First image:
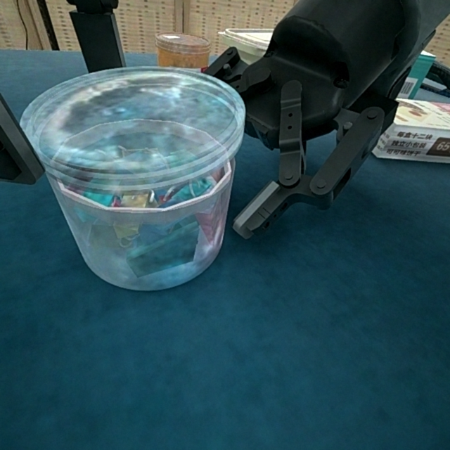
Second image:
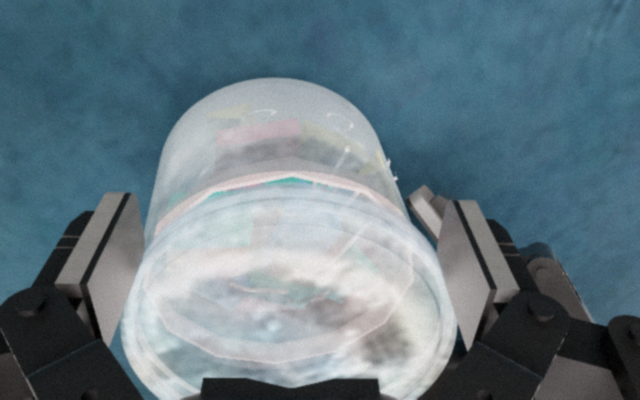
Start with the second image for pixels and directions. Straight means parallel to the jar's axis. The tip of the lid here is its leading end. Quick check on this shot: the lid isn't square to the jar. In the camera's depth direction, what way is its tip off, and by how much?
Away from the camera, 5°
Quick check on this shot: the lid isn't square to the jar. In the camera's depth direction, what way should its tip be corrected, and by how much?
Toward the camera, 5°
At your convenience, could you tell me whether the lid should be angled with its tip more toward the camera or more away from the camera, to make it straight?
Toward
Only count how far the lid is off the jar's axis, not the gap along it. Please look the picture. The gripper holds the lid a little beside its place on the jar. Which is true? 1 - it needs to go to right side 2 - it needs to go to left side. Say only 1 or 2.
2
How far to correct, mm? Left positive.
1.8 mm
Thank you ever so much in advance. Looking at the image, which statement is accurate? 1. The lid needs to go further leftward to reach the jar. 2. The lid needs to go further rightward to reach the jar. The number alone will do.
1
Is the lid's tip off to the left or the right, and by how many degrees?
The right, 5°
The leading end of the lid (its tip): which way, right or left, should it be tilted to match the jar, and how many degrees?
Left, 5°
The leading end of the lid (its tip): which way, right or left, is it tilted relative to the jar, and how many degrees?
Right, 5°
